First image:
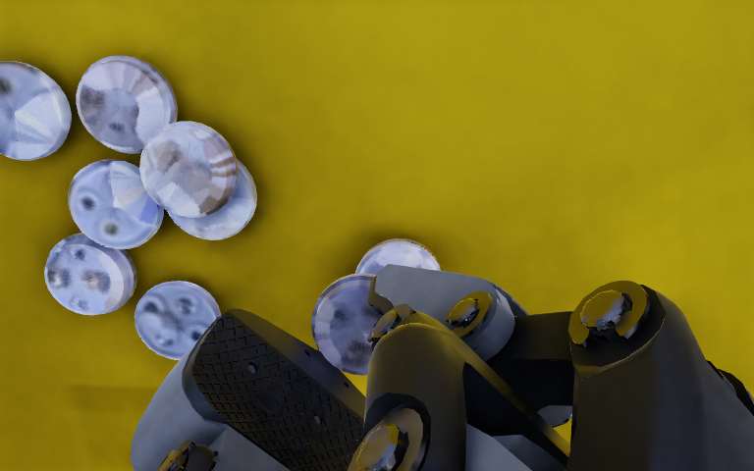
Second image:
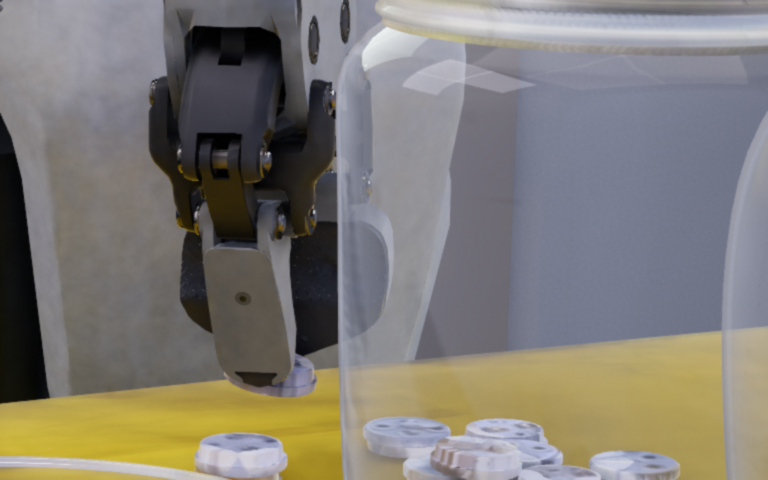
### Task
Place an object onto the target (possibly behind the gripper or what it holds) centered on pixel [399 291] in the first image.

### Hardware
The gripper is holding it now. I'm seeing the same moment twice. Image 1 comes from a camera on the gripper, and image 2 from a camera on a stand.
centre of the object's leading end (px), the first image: x=363, y=321
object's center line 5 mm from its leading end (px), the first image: x=362, y=329
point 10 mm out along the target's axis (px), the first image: x=400, y=307
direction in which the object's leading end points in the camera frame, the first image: [0.07, -0.19, 0.98]
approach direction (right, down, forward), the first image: [0.00, -0.32, 0.95]
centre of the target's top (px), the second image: x=241, y=443
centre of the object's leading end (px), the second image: x=269, y=382
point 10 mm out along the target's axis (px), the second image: x=242, y=408
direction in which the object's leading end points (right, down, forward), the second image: [-0.17, 0.95, 0.25]
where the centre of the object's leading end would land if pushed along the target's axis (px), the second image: x=268, y=438
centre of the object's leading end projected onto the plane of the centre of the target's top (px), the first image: x=365, y=294
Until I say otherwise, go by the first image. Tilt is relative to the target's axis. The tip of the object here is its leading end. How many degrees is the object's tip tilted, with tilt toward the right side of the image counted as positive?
4°
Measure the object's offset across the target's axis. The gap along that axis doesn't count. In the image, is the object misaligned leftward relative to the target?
Yes
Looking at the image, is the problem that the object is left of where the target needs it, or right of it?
It's left of it.
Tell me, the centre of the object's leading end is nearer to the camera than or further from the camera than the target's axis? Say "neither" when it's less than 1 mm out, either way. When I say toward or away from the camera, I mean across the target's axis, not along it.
neither
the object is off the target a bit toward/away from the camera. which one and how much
away, 1 mm
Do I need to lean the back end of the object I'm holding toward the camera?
No.
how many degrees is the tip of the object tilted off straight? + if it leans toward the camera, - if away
-8°
